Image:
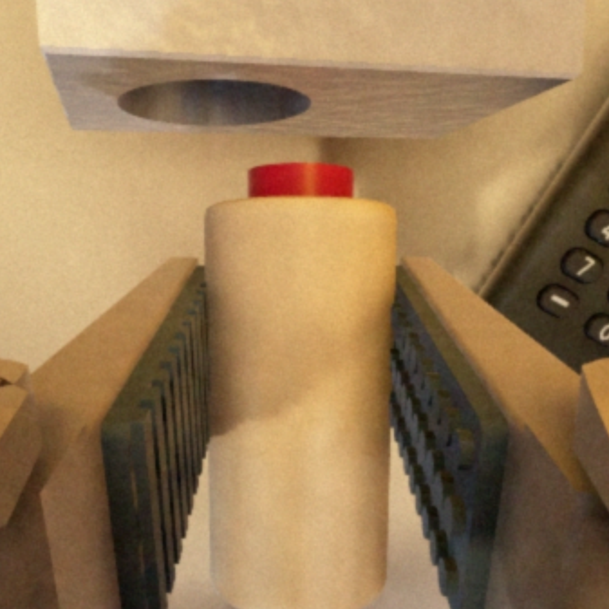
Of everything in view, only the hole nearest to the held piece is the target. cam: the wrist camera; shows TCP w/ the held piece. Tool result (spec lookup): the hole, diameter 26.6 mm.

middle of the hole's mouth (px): (215, 105)
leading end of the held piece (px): (300, 172)
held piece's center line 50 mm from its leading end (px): (298, 535)
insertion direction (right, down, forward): [-0.02, -0.98, -0.19]
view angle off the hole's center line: 77°
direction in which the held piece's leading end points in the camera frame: [0.00, -0.99, -0.17]
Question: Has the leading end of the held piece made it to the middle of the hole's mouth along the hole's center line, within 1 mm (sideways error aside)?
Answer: no
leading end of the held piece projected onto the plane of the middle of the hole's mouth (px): (299, 90)
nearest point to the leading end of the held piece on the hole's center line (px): (218, 181)
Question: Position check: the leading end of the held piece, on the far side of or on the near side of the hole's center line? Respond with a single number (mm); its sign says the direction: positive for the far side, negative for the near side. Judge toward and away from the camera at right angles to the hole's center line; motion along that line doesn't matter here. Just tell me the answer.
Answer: -7.7
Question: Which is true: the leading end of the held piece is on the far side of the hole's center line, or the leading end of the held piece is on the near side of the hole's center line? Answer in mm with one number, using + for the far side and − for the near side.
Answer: -7.7
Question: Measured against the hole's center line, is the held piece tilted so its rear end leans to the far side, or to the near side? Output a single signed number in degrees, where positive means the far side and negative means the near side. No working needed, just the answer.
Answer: -1
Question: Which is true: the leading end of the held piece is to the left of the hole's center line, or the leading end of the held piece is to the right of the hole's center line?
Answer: right
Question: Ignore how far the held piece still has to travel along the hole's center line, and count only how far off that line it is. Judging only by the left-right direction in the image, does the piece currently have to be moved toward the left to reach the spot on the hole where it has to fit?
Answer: Yes
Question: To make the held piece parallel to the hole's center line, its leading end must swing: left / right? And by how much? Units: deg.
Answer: left, 1°
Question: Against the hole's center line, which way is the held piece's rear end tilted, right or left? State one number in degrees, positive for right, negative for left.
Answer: -1
